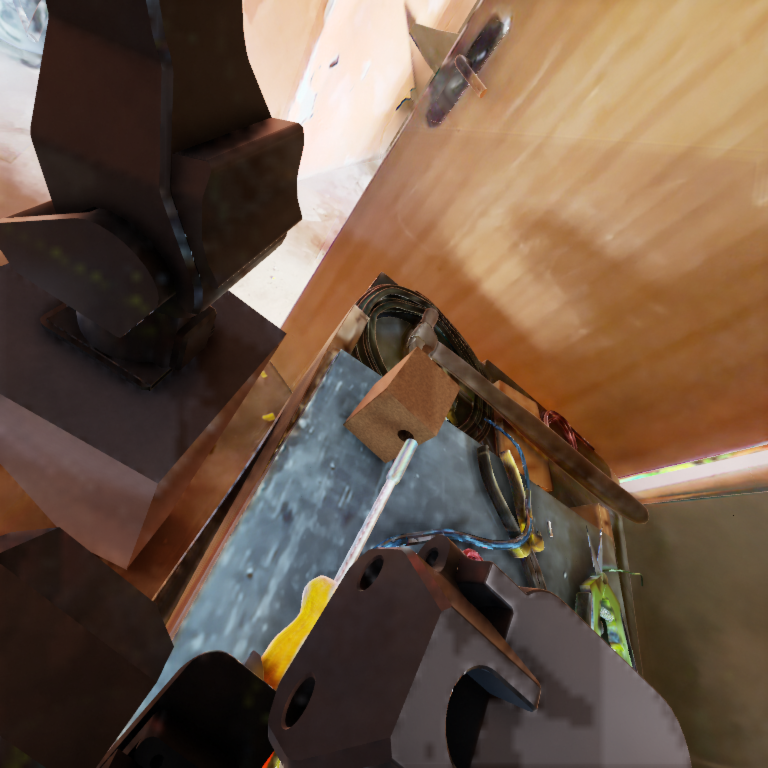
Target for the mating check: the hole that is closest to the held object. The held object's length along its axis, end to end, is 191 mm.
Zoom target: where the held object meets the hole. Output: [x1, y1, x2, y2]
[370, 400, 470, 500]
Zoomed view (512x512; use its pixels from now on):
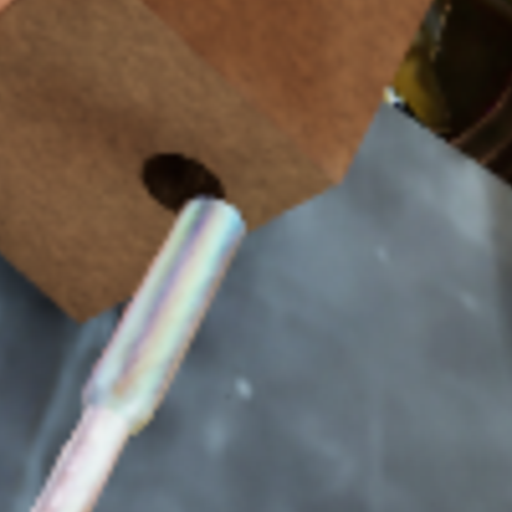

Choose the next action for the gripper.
Shift the held object 6.0 mm left and 6.6 mm to the far side. Then slide it straight in.
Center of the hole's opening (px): [182, 185]
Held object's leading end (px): [215, 218]
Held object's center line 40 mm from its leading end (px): [81, 458]
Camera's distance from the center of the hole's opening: 24.9 cm
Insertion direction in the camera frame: [0.44, -0.58, 0.69]

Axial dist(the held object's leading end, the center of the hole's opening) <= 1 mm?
No
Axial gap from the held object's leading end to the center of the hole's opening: 7.1 mm
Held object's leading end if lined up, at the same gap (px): [161, 221]
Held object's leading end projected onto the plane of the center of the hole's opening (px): [235, 181]
